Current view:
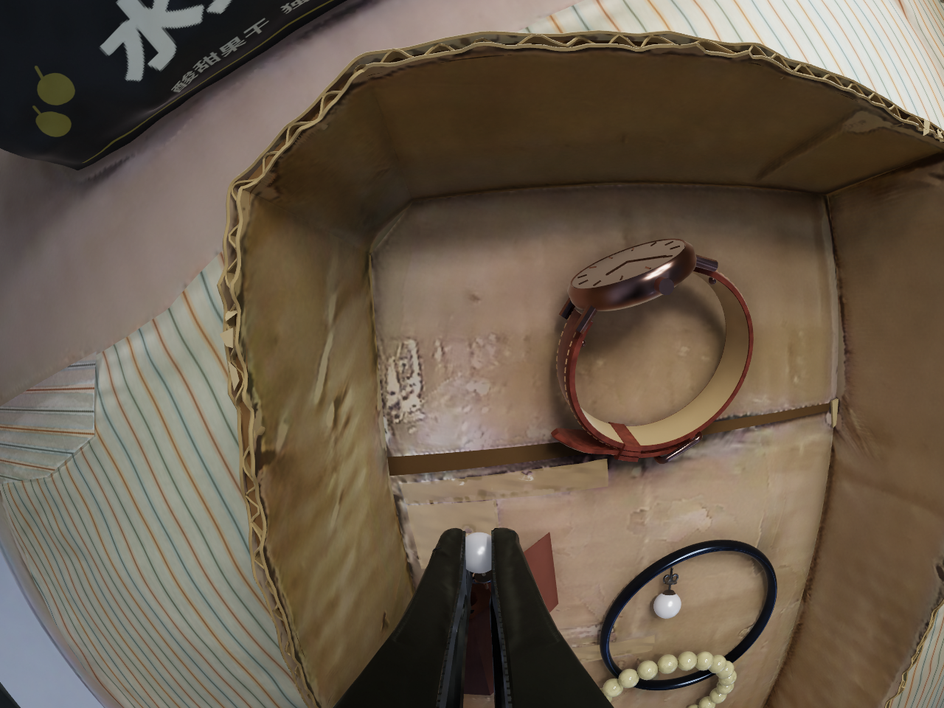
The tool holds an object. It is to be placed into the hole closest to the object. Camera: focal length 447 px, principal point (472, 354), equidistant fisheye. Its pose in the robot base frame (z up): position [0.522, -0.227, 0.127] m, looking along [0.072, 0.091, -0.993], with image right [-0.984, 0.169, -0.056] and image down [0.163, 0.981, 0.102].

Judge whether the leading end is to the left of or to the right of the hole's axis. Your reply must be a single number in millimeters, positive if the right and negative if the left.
7
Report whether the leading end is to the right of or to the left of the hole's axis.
right
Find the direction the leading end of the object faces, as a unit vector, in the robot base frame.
[0.03, 0.96, -0.28]
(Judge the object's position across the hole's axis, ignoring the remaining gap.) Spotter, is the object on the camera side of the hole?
Yes
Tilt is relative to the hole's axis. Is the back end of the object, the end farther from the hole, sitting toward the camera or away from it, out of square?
Toward the camera
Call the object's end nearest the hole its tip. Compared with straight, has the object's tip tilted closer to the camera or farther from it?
Farther from the camera.
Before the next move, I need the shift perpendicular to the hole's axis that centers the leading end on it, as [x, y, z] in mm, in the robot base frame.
[7.0, 0.0, -1.1]
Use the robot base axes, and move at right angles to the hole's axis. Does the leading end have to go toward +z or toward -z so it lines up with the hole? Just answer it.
-z
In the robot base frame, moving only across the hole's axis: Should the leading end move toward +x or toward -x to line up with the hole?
+x
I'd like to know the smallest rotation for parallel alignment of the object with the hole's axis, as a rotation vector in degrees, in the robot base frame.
[16, 0, 2]
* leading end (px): (486, 588)
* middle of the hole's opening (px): (461, 599)
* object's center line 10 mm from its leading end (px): (481, 562)
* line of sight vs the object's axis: 38.5°
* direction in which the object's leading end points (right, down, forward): [0.15, 0.92, 0.37]
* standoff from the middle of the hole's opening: 4 mm
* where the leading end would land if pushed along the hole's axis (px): (489, 599)
